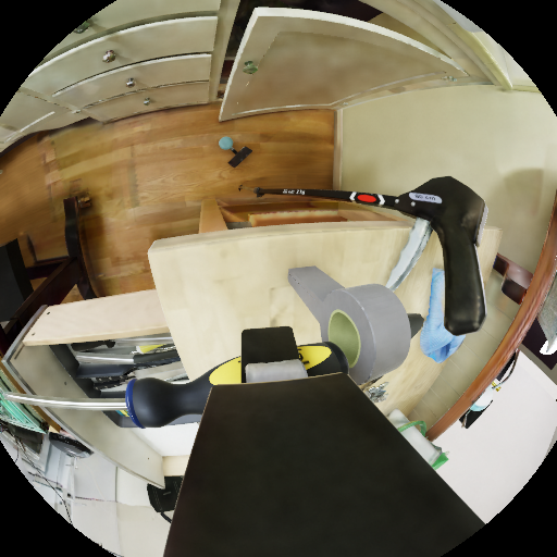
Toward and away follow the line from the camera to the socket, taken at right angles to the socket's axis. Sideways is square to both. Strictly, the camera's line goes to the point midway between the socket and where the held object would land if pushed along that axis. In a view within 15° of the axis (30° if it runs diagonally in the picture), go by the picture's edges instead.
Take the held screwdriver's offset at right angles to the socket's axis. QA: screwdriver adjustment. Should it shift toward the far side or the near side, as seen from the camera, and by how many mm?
Far side, 7.3 mm
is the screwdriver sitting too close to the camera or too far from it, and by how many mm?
too close to the camera, 7.3 mm
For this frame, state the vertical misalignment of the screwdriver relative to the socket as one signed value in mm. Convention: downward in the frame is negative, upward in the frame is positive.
-11.3 mm
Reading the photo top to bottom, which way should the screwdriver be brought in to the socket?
Toward the top
